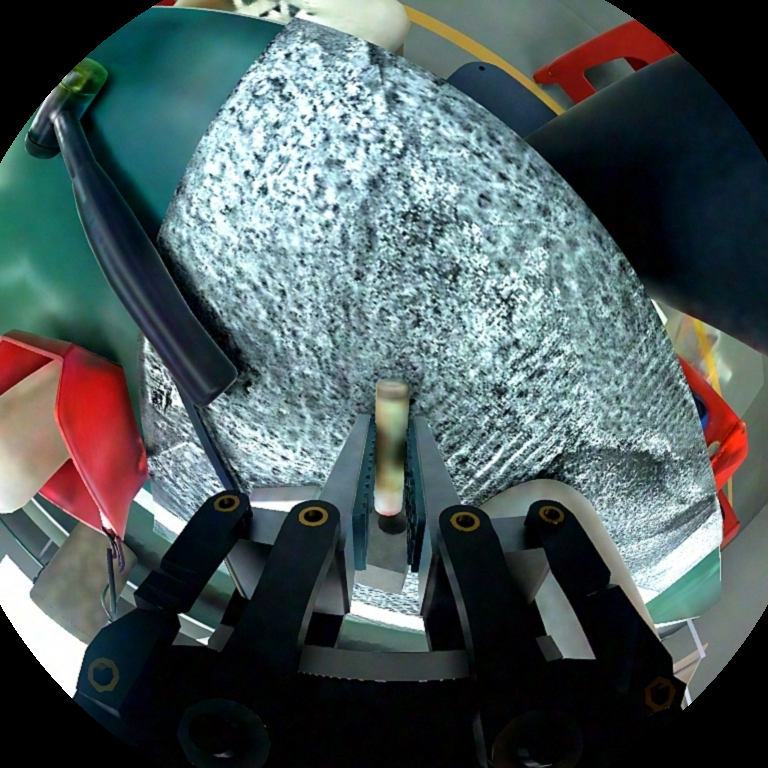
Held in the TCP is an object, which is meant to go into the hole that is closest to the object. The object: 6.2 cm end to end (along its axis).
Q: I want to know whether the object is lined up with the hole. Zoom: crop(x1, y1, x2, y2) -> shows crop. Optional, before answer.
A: crop(330, 430, 470, 570)
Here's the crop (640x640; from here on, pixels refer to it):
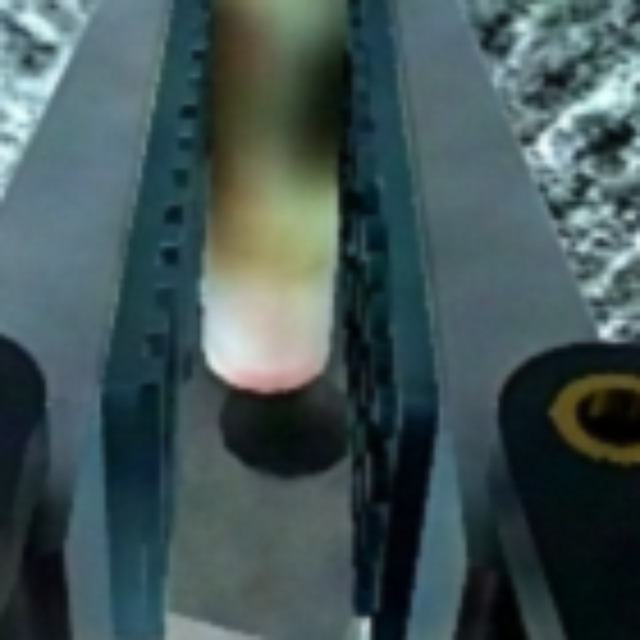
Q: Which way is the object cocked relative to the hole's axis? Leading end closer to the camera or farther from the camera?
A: Closer
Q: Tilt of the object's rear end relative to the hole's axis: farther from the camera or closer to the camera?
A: Farther
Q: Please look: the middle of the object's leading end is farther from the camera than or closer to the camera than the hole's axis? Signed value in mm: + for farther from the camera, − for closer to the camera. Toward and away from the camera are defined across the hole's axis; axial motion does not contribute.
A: +6.7
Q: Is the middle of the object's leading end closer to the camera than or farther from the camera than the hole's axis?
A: Farther
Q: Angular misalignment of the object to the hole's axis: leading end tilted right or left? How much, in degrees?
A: 0°
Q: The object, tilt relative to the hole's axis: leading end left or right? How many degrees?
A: 0°
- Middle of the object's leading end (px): (266, 358)
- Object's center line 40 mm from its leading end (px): (279, 17)
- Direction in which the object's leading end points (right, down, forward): [-0.02, 0.95, 0.32]
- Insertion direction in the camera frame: [-0.02, 0.89, 0.45]
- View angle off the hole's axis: 37°
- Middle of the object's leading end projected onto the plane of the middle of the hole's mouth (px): (265, 370)
